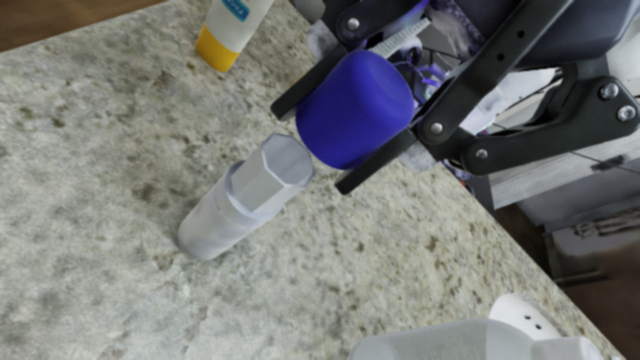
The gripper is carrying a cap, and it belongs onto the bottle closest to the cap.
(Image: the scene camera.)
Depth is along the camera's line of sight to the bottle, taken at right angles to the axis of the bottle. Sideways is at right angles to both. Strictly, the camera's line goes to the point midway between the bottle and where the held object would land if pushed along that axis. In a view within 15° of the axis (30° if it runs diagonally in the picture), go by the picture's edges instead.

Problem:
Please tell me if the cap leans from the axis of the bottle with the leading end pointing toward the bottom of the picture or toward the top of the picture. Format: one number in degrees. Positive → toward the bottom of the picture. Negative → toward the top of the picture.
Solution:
2
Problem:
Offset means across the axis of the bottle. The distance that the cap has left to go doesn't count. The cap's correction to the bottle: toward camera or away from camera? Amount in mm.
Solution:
Toward camera, 8 mm.
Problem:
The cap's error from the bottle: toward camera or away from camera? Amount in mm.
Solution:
Away from camera, 8 mm.
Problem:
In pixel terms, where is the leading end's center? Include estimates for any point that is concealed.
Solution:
(329, 134)
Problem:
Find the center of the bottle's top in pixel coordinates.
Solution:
(289, 159)
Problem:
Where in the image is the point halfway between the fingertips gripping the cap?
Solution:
(308, 151)
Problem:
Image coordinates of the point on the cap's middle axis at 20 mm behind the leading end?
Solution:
(360, 106)
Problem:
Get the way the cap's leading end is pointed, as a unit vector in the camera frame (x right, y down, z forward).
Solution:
[-0.59, 0.45, 0.67]
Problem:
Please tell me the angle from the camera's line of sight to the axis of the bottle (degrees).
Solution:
46
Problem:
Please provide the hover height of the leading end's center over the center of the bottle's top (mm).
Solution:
21
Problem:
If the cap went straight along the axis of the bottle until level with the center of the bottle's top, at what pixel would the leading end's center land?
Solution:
(302, 157)
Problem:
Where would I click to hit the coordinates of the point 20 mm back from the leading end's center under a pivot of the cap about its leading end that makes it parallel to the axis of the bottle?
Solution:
(361, 107)
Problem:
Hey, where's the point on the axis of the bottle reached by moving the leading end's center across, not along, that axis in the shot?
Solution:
(316, 135)
